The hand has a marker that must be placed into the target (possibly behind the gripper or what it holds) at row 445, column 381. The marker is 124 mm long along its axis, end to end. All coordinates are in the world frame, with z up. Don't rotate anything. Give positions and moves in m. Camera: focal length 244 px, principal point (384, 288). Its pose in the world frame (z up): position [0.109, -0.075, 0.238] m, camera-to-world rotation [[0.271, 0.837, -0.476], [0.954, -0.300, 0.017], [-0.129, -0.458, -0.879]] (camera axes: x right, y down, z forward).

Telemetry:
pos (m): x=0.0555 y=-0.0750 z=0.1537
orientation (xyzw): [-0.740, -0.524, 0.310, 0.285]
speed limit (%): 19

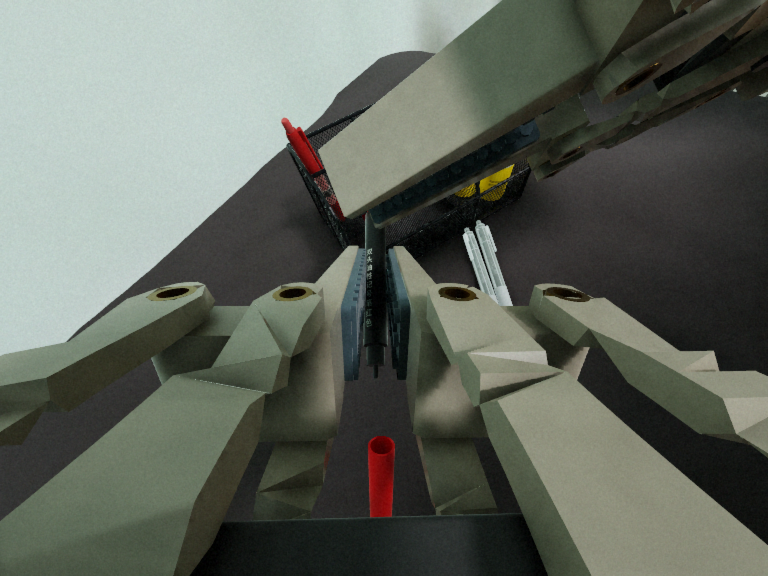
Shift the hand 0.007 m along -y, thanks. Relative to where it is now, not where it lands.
x=0.0000 y=-0.0070 z=0.0000
